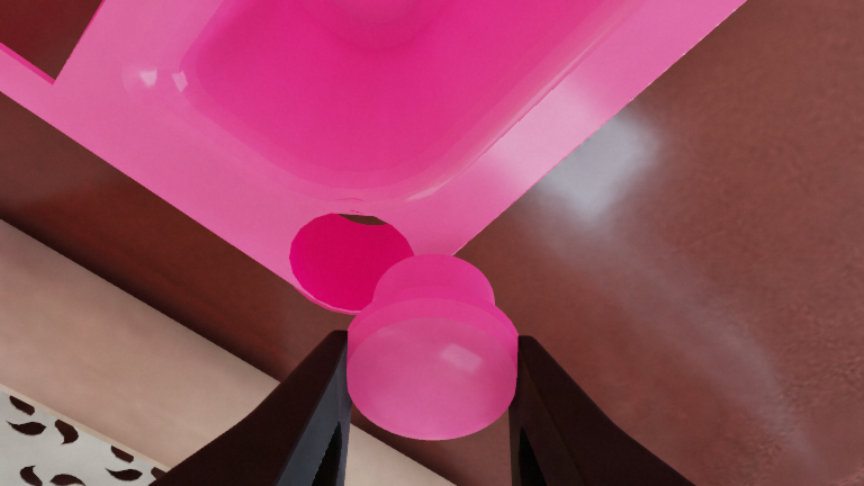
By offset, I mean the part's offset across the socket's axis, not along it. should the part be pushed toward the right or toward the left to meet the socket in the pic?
toward the left

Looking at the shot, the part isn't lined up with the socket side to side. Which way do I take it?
Left
